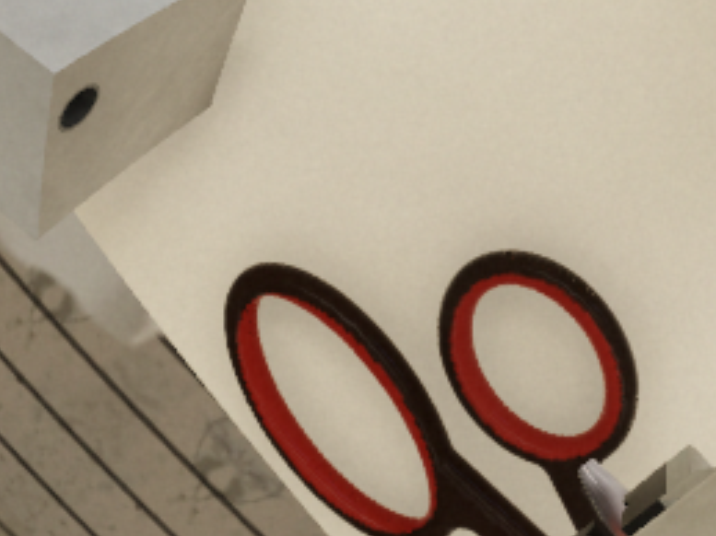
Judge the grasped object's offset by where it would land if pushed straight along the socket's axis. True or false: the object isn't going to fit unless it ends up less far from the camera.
False

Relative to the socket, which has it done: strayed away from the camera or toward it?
toward

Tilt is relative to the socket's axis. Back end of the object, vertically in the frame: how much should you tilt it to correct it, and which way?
14.4°, up

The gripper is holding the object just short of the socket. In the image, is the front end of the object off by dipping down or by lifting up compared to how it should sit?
up

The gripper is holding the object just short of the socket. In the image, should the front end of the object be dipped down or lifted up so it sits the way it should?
down

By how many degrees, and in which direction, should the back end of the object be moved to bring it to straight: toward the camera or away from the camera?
14.3°, away from the camera

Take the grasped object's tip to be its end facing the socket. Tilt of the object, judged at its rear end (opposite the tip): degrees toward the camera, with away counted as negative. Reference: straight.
14.3°

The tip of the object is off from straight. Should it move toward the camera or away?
toward

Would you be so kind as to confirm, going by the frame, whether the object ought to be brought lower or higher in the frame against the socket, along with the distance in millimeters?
Lower, 4.5 mm

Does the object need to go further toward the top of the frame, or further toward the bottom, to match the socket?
Further toward the bottom
